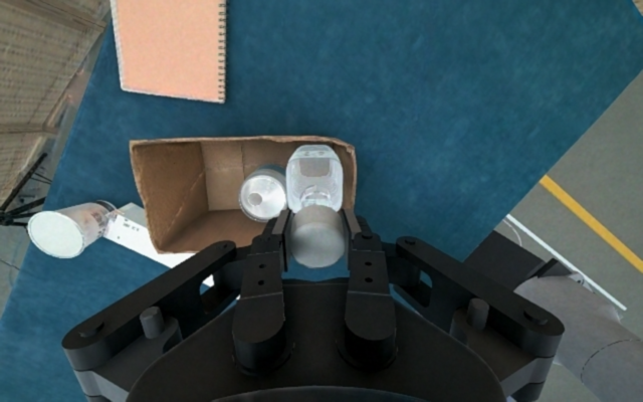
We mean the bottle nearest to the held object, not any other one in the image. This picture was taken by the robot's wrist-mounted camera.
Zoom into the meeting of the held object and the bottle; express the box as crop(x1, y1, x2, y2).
crop(250, 160, 370, 280)
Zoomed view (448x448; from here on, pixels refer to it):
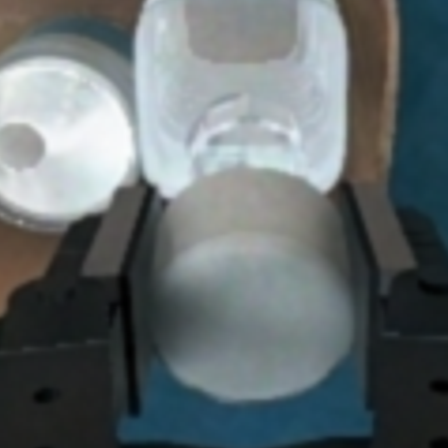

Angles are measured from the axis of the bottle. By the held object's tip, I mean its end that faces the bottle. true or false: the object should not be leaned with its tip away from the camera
false

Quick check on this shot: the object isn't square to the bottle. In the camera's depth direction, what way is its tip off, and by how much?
Toward the camera, 9.5°

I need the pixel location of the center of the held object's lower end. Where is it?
(251, 250)

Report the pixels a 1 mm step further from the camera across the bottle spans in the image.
4.4

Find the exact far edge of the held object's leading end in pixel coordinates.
(252, 327)

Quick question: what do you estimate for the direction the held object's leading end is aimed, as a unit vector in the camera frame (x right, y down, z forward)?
[-0.01, -0.46, 0.89]

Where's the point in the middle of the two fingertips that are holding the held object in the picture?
(250, 250)

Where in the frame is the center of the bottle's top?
(249, 173)

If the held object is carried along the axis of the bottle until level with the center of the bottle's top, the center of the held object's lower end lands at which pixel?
(249, 163)

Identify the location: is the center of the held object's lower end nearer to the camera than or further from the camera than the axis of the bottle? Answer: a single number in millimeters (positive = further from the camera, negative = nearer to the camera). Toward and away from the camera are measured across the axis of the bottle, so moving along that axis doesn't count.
-2.4

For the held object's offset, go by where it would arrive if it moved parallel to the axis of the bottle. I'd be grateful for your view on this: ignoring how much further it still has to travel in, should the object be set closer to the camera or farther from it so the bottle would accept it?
farther

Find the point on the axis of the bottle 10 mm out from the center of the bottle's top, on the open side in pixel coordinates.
(249, 189)

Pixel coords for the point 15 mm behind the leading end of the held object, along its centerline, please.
(251, 304)
